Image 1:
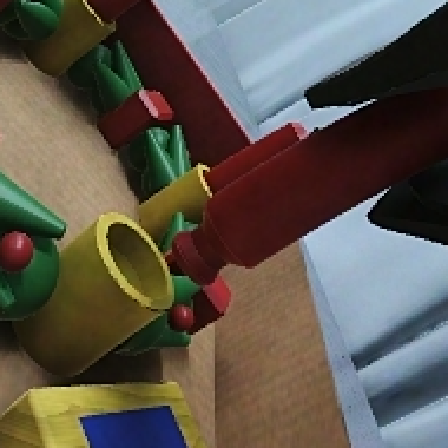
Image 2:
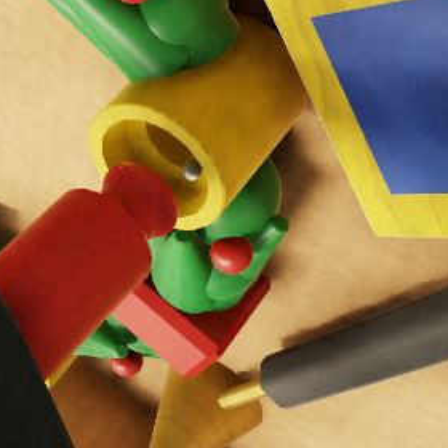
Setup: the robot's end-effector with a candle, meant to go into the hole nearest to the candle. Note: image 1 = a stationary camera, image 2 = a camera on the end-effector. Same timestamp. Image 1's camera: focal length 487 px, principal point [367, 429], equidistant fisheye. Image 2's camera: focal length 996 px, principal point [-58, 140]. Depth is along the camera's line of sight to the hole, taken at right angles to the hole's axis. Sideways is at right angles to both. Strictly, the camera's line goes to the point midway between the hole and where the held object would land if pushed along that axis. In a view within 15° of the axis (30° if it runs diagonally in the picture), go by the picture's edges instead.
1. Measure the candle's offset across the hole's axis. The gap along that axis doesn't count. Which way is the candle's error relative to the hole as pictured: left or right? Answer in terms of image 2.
Right
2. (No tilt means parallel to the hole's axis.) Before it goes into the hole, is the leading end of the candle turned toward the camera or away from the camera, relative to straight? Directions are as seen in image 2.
toward
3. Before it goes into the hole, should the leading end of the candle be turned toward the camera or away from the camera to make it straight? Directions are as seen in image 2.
away
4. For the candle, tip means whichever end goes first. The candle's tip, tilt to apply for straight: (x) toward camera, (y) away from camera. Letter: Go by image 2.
y
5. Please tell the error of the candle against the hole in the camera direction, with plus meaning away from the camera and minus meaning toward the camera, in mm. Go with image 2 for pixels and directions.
-6.2 mm
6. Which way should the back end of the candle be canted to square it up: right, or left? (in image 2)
It should be canted right.
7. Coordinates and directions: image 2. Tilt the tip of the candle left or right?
Left
